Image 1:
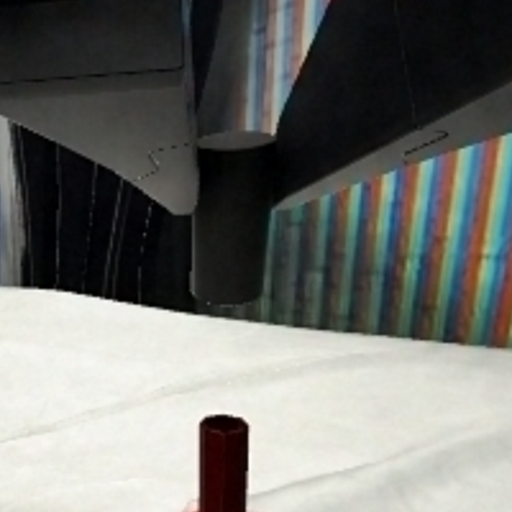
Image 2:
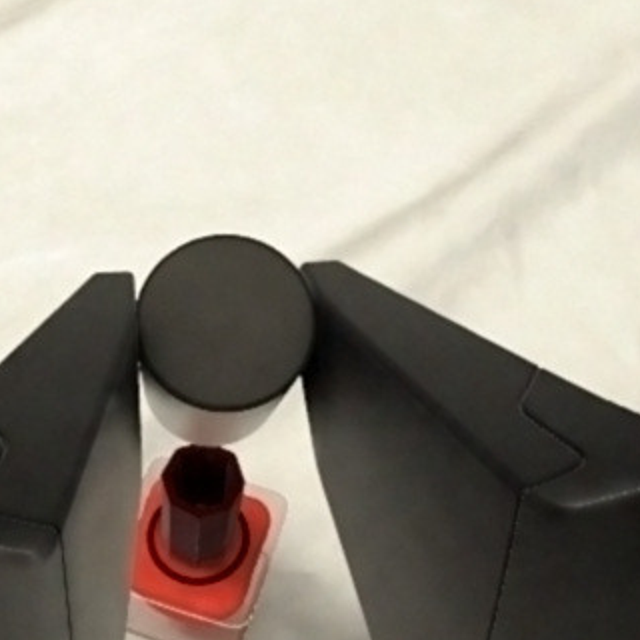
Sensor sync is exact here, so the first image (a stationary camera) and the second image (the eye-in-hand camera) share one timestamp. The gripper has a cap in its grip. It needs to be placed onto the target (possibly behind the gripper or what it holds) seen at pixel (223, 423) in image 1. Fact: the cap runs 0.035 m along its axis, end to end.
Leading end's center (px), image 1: (226, 290)
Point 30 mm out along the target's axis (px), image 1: (225, 311)
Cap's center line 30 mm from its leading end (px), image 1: (233, 162)
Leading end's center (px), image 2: (212, 378)
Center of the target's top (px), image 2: (202, 478)
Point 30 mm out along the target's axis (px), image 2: (209, 399)
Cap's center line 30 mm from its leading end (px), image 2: (223, 330)
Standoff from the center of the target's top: 0.0351 m
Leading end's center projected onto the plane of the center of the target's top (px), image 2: (204, 474)
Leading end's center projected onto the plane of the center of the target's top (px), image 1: (224, 422)

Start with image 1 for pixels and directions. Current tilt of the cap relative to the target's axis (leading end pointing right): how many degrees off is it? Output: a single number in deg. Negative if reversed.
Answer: -1.6

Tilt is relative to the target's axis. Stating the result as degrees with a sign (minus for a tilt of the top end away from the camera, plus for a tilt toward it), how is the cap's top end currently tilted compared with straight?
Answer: +15.9°

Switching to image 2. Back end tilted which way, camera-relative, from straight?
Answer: Toward the camera.

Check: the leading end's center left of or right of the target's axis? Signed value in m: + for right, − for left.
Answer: 0.0002
